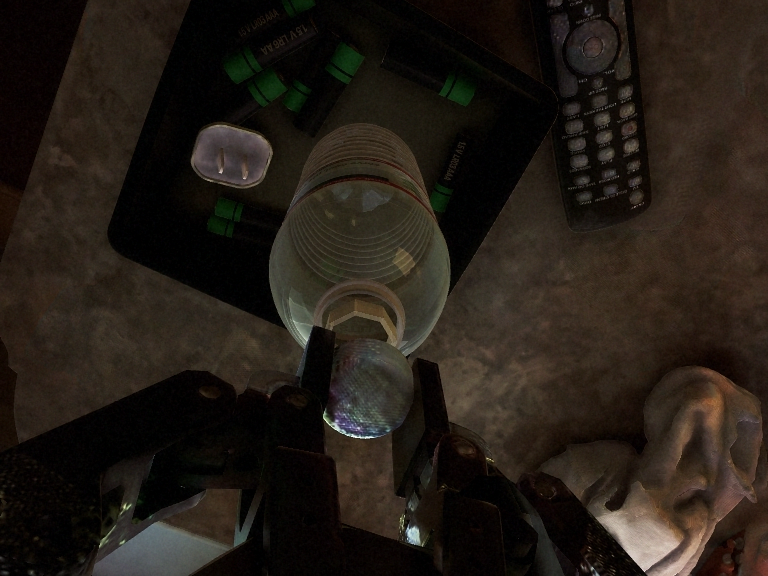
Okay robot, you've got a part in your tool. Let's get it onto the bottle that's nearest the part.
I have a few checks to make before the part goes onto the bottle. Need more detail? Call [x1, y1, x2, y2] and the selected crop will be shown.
[270, 240, 480, 450]
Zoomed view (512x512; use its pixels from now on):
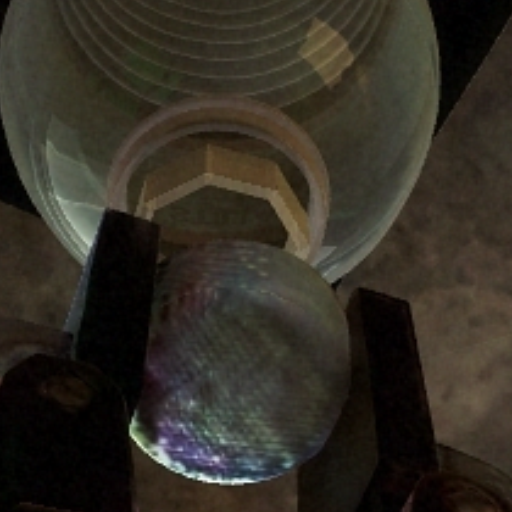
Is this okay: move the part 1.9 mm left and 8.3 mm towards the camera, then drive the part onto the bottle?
Yes. It's already straight, so go ahead.
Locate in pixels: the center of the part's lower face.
(233, 339)
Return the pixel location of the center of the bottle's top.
(217, 255)
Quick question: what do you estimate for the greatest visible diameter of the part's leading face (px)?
231 px
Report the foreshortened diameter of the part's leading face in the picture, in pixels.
195 px
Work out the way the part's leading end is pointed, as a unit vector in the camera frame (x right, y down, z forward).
[-0.01, -0.42, 0.91]
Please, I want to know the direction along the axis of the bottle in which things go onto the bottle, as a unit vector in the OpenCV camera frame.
[-0.03, -0.41, 0.91]
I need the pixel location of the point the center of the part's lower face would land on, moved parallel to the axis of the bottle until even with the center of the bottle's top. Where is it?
(233, 316)
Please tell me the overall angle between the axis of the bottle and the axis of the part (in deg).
1°
